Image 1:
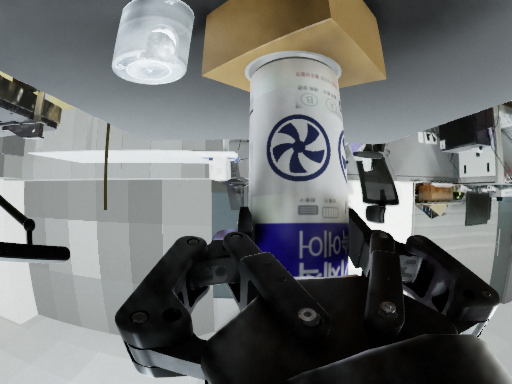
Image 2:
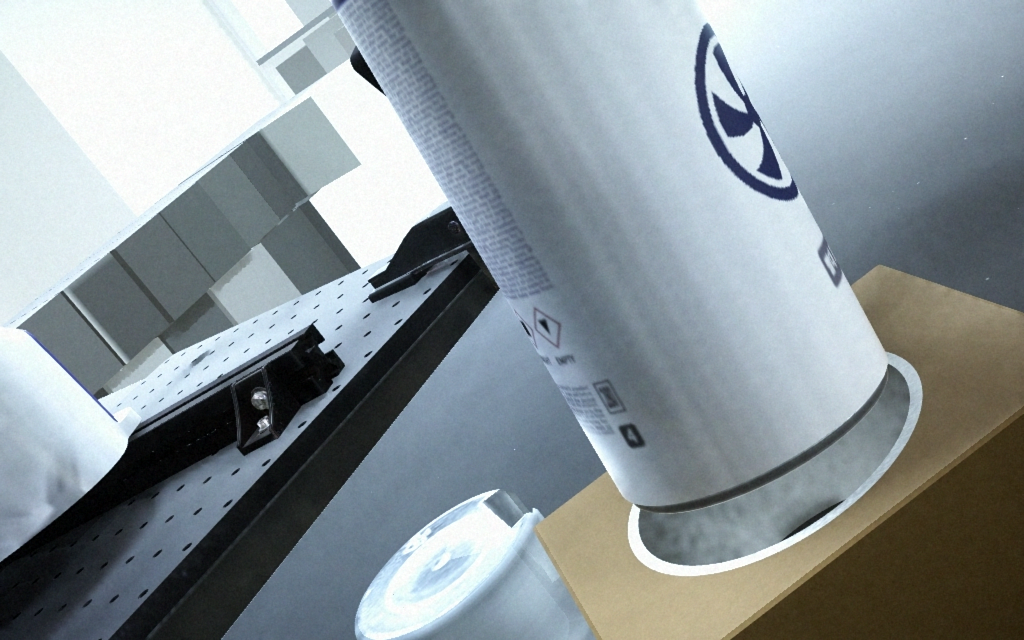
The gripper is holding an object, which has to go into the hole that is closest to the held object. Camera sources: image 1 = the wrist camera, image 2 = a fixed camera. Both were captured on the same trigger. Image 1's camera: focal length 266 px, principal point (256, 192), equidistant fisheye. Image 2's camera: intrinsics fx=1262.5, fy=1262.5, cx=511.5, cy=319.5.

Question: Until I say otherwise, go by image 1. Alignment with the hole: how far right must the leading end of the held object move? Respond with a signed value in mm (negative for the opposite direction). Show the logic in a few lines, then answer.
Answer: Leading end at (293, 80), hole at (293, 74)
Gap along the axis ≈ 5.6 mm
Pushed straight in, it lands at (293, 73)
Its miss has a component of 0.5 px right
Scale that way ≈ 1.42 px/mm
Offset = 0.5 / 1.42 = 0.4 mm
Answer: -0.4
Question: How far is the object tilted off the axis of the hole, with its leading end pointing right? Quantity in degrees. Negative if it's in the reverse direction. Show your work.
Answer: Leading end at (293, 80)
50 mm back along its center line: (297, 148)
If it were straight, that would be at (295, 150)
The difference has a component of 1.6 px right
At about 1.55 px/mm, that's 1.6 / 1.55 = 1.0 mm
Its tail end leans asin(1.0 / 50) = 1° that way, so its leading end points left
Answer: -1
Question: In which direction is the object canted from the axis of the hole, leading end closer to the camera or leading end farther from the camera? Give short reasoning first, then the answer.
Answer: If it were straight, the object would be seen about 66° from end-on
It's seen about 58° from end-on
Its tail end leans 66 - 58 = 8° closer to the camera, so its leading end points farther from the camera
Answer: farther
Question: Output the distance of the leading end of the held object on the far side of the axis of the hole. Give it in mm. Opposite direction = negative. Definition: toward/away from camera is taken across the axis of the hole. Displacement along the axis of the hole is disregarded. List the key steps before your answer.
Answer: Image 1: leading end at (293, 80), hole at (293, 74)
Image 2: leading end at (755, 431), hole at (767, 455)
Let g be the gap along the axis, d the offset away from image 1's camera, and s the offset to the right in image 1
s ≈ 0.3 mm
In image 1 it looks 4.6 mm out along the axis: 0.91 g + 0.42 d = 4.6
In image 2 it looks 5.3 mm out along the axis: 0.89 g - 0.41 d - 0.21 s = 5.3
Solving: g = 5.5 mm, d = -1.1 mm
Answer: -1.1
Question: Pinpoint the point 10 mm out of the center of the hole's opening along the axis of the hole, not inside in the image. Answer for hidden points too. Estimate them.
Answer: (293, 87)
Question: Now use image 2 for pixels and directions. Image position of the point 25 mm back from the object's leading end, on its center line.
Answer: (697, 327)
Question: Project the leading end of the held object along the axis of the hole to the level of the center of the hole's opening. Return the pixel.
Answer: (769, 451)
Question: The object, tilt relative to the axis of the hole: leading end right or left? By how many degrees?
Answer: 5° left
